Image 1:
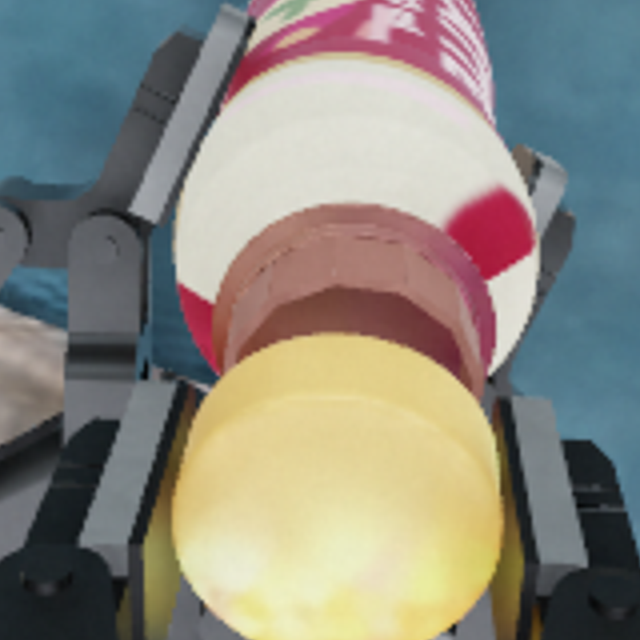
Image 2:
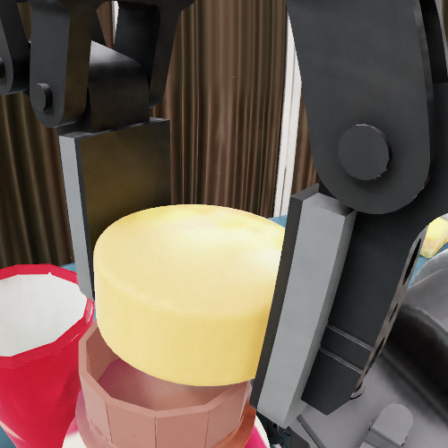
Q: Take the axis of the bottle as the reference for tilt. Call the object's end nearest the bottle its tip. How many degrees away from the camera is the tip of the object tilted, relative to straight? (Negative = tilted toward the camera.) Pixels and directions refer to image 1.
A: -3°
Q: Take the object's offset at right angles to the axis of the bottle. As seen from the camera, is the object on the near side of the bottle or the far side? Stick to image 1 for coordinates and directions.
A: far
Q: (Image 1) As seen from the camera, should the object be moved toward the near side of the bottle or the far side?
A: near
